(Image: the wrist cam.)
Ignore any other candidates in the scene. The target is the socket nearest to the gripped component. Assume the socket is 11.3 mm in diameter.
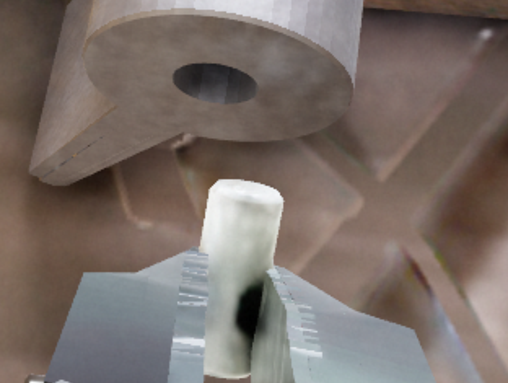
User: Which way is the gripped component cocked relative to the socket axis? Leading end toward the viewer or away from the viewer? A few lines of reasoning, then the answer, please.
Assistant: If it were straight, the gripped component would be seen about 68° from end-on
It's seen about 102° from end-on
Its tail end leans 102 - 68 = 34° away from the viewer, so its leading end points toward the viewer
=> Toward
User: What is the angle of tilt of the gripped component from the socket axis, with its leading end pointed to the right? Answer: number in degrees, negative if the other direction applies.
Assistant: 1
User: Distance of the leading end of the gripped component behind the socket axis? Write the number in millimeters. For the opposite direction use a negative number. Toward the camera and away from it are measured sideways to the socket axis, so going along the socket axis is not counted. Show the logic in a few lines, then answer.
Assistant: Leading end at [248, 187], socket at [215, 83]
Gap along the axis ≈ 16.3 mm
Pushed straight in, it lands at [265, 68]
Its miss has a component of 22.7 px toward the viewer
Scale that way ≈ 3.55 px/mm
Offset = 22.7 / 3.55 = 6.4 mm
=> -6.4
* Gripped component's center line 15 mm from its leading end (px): [226, 306]
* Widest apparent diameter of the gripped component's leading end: 75 px
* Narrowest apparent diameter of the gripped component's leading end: 15 px
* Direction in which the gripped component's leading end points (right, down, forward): [0.16, -0.98, -0.15]
